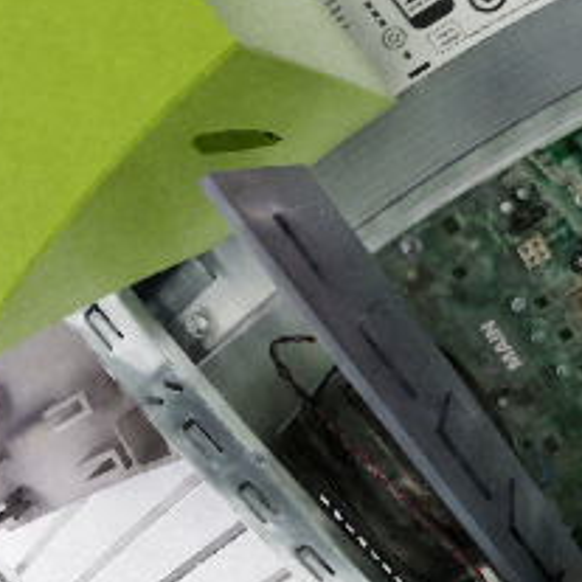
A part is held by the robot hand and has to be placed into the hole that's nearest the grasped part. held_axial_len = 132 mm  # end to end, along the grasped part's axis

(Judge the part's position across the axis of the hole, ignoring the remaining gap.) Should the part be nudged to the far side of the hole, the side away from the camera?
Yes
